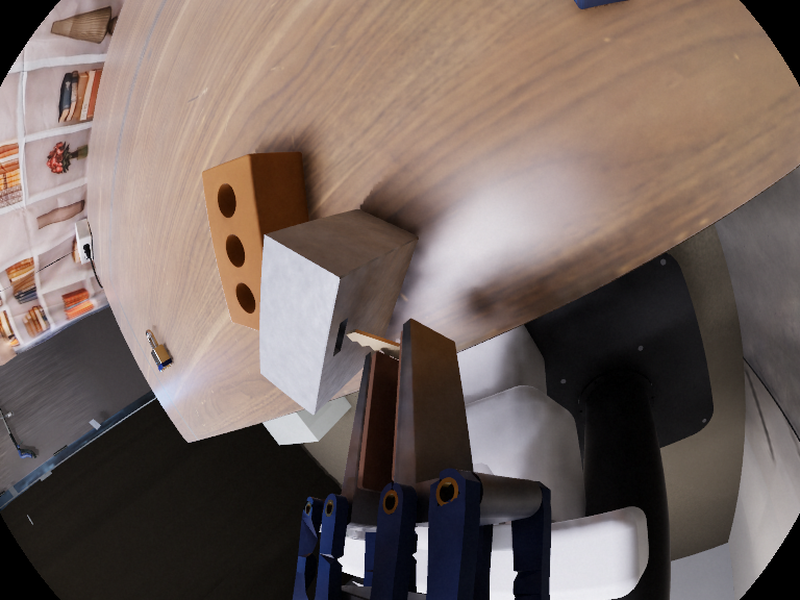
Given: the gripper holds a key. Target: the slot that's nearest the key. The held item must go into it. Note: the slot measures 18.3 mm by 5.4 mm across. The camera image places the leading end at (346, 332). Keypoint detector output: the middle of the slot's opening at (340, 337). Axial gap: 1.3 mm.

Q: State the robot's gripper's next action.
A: Swing the key's rear end 13 degrees toward the bottom of the picture and 18 degrees to the near side, pivoting on its leading end. Twist it 8 degrees clockwise, as seen from its rear end. Move the key 3.1 mm toward the bottom of the picture. Then guide it straight in.

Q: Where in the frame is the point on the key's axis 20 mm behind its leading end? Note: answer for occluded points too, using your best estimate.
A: (394, 349)

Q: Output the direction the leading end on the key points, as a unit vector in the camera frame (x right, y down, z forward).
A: [-0.94, -0.33, -0.09]

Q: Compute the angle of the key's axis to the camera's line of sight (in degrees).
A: 88 degrees

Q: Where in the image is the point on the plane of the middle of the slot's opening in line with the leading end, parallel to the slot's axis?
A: (344, 331)
